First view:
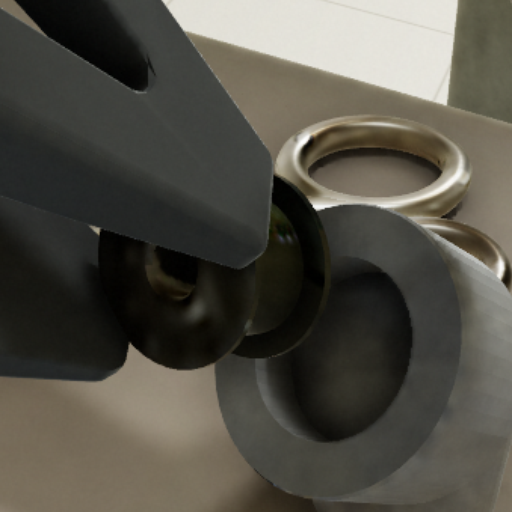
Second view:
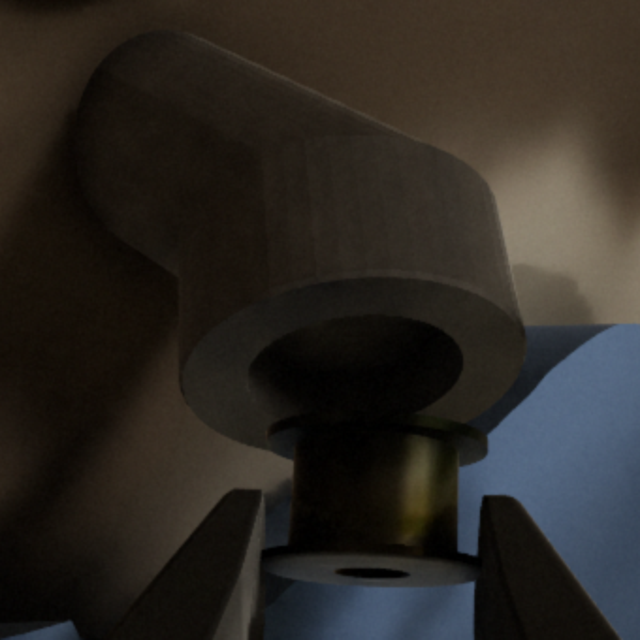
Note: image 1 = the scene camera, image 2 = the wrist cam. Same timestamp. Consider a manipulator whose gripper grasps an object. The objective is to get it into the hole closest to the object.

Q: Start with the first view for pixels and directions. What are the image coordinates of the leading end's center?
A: [254, 264]
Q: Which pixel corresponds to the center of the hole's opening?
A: [330, 348]
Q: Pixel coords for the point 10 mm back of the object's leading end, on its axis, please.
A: [184, 266]
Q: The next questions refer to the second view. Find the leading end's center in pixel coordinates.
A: [377, 438]
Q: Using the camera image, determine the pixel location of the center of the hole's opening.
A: [355, 375]
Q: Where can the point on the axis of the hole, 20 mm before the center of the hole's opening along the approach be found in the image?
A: [376, 568]
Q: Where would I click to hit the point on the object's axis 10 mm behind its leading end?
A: [372, 552]
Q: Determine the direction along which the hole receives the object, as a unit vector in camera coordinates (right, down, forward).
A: [-0.11, -0.74, 0.67]
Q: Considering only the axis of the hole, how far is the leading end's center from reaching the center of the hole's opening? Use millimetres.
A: 11 mm
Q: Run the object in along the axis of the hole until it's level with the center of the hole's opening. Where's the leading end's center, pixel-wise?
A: [364, 334]
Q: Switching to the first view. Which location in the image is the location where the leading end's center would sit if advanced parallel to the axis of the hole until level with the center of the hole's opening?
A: [317, 289]
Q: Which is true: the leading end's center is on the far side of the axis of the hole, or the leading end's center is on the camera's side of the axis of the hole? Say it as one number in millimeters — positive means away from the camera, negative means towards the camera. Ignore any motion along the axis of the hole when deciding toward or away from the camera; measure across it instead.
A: 5
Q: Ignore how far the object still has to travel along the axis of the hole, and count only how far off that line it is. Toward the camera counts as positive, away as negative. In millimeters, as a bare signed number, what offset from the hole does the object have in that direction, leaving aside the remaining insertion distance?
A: -5
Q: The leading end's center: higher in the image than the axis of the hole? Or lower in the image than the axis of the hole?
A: Higher
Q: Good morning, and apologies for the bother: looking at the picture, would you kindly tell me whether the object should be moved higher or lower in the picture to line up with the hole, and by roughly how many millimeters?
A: Lower, by 6 mm
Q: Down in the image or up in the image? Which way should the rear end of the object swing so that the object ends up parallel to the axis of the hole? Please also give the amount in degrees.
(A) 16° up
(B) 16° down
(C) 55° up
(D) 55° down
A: A
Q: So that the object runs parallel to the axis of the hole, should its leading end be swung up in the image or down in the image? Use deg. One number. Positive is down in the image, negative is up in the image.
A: 16
